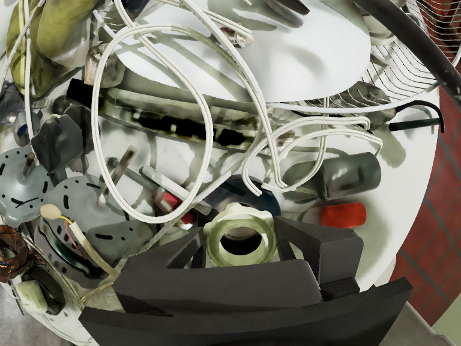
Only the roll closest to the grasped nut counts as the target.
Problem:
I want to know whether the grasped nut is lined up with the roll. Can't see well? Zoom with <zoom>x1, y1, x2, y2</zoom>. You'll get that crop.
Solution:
<zoom>160, 90, 350, 280</zoom>
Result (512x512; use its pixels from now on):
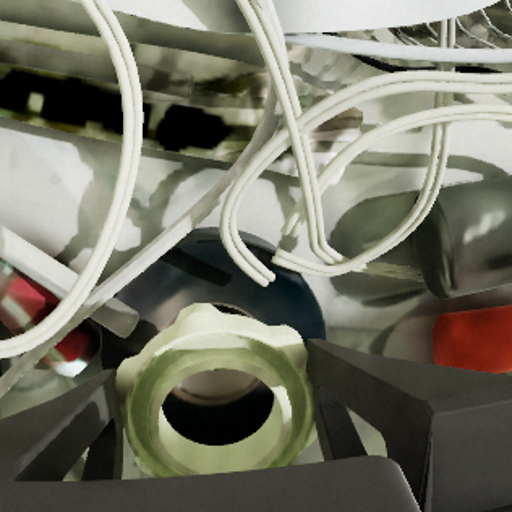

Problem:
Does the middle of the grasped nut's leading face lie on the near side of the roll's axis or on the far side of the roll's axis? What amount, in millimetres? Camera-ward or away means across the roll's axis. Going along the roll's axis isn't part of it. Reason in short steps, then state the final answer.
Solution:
Leading end at (217, 397), roll at (214, 352)
Gap along the axis ≈ 42.8 mm
Pushed straight on, it lands at (212, 338)
Its miss has a component of 14.7 px to the near side
Scale that way ≈ 2.75 px/mm
Offset = 14.7 / 2.75 = 5.3 mm
=> 5.3 mm to the near side

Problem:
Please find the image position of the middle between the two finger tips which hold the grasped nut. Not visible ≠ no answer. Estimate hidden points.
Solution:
(213, 376)

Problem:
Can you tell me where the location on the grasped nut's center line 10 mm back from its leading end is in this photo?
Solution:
(219, 415)

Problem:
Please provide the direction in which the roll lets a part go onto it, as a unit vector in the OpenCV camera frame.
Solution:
[0.00, -0.19, 0.98]

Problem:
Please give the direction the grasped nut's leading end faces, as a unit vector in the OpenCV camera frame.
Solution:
[0.00, -0.20, 0.98]

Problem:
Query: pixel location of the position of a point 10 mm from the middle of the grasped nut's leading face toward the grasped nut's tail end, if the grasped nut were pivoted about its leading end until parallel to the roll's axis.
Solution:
(219, 415)
